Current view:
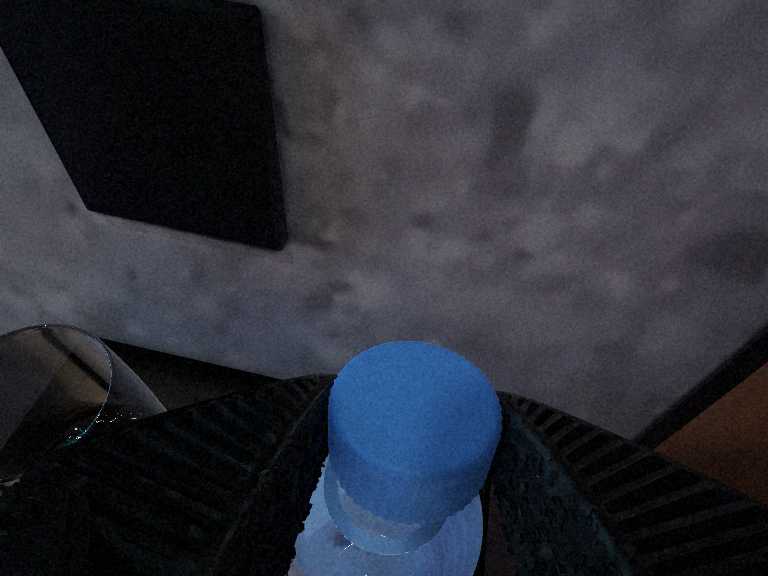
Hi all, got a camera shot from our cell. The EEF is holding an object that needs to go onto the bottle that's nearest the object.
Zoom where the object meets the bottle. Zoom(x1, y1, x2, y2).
zoom(280, 226, 630, 576)
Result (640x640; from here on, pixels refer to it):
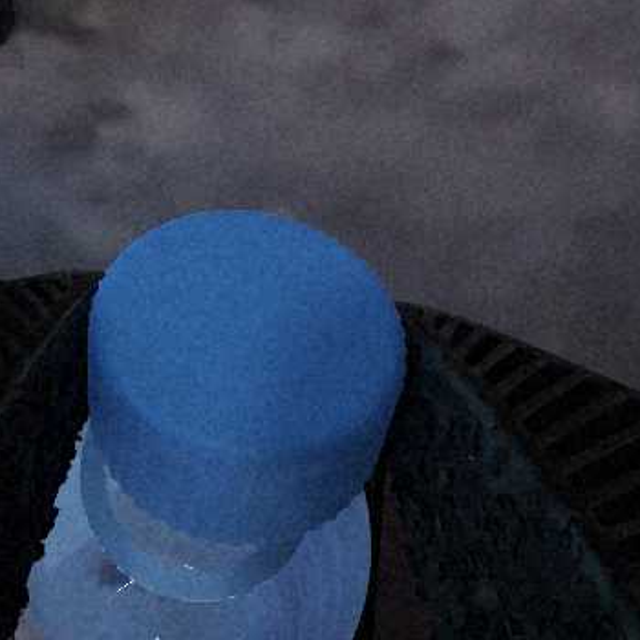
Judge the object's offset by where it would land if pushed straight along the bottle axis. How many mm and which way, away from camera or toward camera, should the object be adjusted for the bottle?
3.1 mm away from the camera.
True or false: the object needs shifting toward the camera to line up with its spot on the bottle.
False
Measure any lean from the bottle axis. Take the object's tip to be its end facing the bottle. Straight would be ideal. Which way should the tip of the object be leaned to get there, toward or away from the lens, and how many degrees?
Away from the lens, 14°
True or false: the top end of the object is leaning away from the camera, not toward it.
True
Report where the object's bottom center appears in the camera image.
(234, 402)
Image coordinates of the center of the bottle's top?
(204, 441)
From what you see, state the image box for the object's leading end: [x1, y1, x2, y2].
[88, 291, 380, 546]
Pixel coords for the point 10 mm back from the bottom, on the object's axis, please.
(244, 340)
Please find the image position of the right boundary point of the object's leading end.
(381, 437)
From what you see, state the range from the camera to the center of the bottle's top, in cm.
12.1 cm
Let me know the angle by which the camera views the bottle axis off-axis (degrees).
19°
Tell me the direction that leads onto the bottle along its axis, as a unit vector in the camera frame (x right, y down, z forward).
[-0.06, 0.62, 0.78]
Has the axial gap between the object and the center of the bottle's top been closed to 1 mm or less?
No
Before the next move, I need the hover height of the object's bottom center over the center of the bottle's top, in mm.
22.6 mm
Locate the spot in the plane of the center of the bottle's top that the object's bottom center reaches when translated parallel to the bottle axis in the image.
(216, 471)
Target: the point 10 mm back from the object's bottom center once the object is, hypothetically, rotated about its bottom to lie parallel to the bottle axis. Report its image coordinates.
(245, 363)
